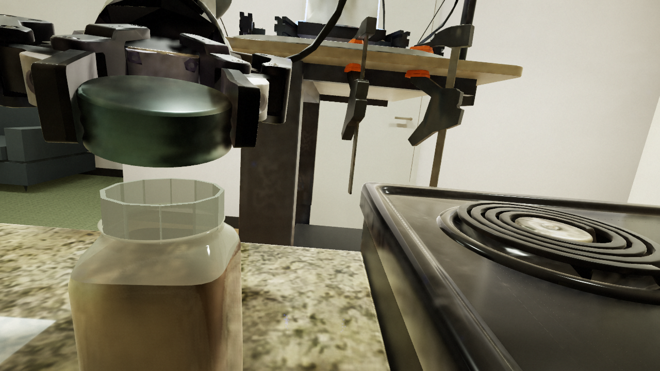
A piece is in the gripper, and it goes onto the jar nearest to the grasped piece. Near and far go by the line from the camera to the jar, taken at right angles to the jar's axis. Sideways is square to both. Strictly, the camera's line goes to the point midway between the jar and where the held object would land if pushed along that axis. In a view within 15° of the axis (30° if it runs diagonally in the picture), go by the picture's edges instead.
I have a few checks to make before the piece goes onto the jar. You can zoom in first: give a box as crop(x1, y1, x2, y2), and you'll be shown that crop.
crop(10, 30, 260, 280)
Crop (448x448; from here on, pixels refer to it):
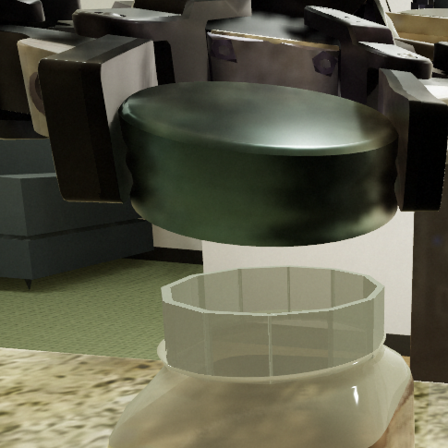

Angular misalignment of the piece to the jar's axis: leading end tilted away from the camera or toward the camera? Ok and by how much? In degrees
away, 15.1°

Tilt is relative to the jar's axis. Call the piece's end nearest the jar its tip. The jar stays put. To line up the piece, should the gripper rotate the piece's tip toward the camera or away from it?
Rotate the tip 15.1° toward the camera.

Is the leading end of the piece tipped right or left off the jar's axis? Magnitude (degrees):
right, 0.6°
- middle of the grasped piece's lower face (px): (277, 196)
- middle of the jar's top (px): (280, 286)
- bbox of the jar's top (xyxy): [161, 265, 383, 315]
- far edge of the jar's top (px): (280, 265)
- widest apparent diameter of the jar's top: 222 px
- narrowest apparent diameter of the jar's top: 49 px
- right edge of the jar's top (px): (383, 284)
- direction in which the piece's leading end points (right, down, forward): [-0.19, 0.88, 0.44]
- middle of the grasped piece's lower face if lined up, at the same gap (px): (278, 196)
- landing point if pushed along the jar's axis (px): (279, 287)
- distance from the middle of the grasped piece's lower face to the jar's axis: 0.0 cm
